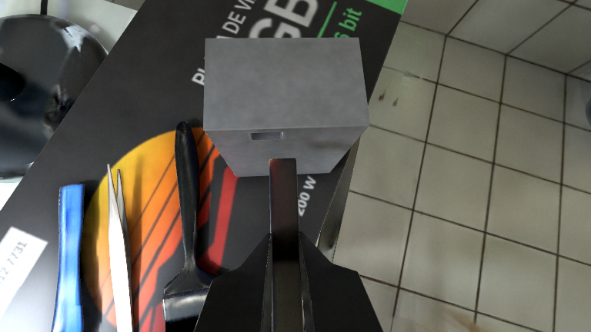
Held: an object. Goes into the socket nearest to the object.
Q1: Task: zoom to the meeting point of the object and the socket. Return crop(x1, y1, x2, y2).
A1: crop(180, 110, 330, 260)
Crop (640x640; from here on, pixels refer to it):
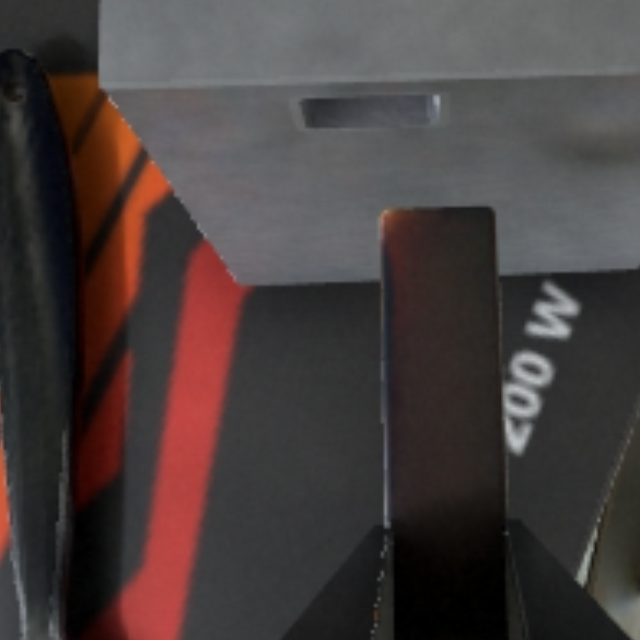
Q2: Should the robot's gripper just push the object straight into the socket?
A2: Not yet. Move the object 6 mm to the left and 4 mm toward the viewer. Then guide it straight in.
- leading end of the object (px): (438, 213)
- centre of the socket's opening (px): (371, 112)
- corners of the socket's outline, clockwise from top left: (298, 98), (440, 94), (438, 125), (306, 129)
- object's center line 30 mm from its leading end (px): (448, 561)
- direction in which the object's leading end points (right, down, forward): [-0.04, -0.97, 0.24]
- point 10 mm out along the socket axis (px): (375, 223)
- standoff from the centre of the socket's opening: 8 mm
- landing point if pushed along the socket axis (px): (434, 127)
